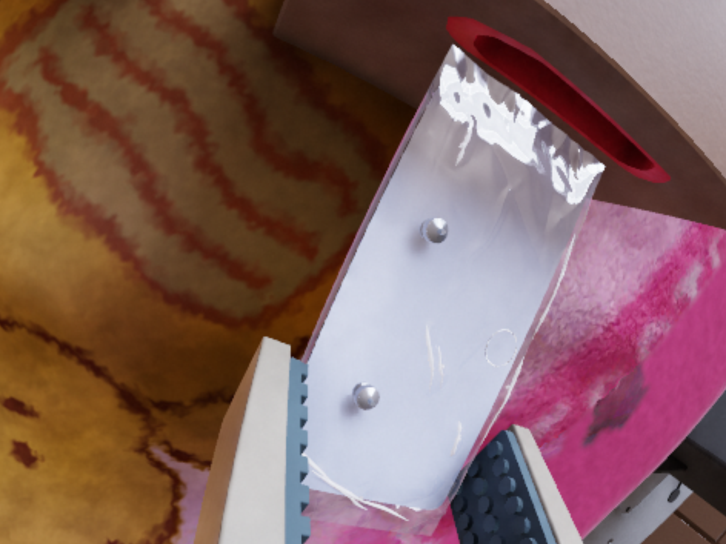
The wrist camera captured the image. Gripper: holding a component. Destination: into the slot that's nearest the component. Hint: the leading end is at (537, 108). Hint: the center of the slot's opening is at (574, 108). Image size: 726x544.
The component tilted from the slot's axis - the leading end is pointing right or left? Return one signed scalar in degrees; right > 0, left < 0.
-0.8
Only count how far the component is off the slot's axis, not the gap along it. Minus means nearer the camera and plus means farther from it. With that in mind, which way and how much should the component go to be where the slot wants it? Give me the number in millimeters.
-4.5 mm
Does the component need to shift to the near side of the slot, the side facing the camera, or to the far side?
near
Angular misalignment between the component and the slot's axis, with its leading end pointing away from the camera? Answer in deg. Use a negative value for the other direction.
5.9
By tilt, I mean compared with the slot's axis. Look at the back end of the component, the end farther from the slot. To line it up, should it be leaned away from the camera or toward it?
Away
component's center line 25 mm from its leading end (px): (479, 235)
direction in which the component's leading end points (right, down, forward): [0.42, -0.90, -0.07]
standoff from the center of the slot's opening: 1.2 mm
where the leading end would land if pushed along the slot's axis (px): (540, 102)
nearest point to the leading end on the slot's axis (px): (571, 114)
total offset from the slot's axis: 7.1 mm
